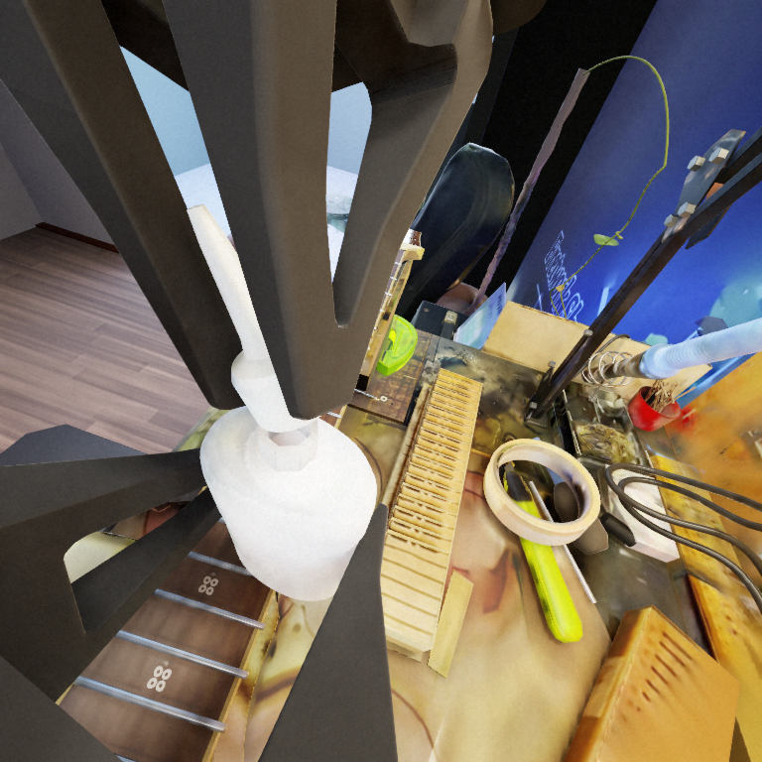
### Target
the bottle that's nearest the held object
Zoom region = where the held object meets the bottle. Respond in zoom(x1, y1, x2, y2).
zoom(90, 110, 470, 490)
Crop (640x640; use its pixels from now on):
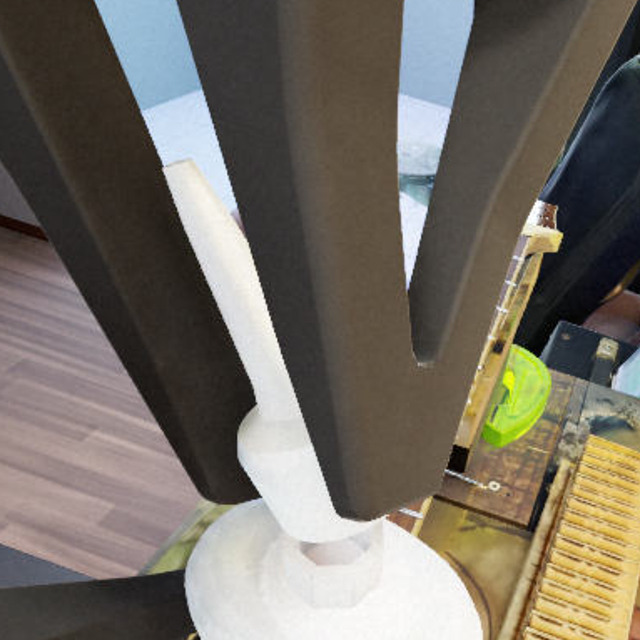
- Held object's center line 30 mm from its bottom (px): [212, 230]
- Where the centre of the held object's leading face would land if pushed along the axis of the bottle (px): [347, 519]
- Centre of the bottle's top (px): [334, 533]
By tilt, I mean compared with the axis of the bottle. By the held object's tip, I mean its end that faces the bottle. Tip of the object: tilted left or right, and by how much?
Right by 21°
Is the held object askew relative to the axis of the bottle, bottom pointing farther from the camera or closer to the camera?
Closer
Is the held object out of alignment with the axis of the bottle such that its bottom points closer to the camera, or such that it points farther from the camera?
Closer
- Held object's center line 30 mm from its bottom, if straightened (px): [343, 248]
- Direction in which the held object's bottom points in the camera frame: [0.22, 0.76, 0.61]
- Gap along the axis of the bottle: 6.0 mm
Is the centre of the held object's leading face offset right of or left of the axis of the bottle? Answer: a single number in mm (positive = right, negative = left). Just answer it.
1.6
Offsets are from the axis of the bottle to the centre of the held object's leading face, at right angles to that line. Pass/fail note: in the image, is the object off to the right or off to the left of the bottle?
Off to the right
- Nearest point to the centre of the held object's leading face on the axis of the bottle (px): [333, 503]
